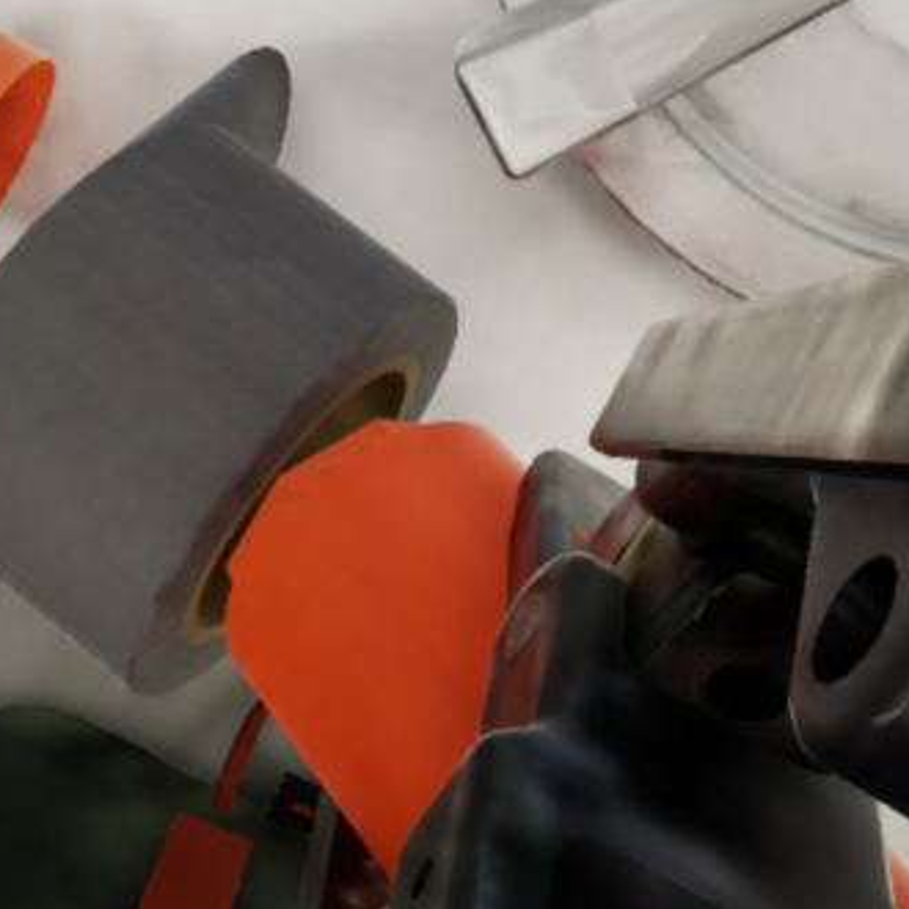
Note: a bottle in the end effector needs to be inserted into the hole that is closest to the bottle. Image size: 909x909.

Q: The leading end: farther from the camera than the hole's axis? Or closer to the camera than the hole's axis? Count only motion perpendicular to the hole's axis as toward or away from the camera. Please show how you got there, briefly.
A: Leading end at (352, 528), hole at (305, 500)
Gap along the axis ≈ 10.4 mm
Pushed straight in, it lands at (276, 468)
Its miss has a component of 41.9 px closer to the camera
Scale that way ≈ 2.15 px/mm
Offset = 41.9 / 2.15 = 19.5 mm
=> closer

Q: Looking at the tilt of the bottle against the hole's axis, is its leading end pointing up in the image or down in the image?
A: up

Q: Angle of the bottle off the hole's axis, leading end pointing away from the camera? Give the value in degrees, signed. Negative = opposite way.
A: 24
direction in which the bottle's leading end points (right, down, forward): [-0.56, -0.60, 0.57]
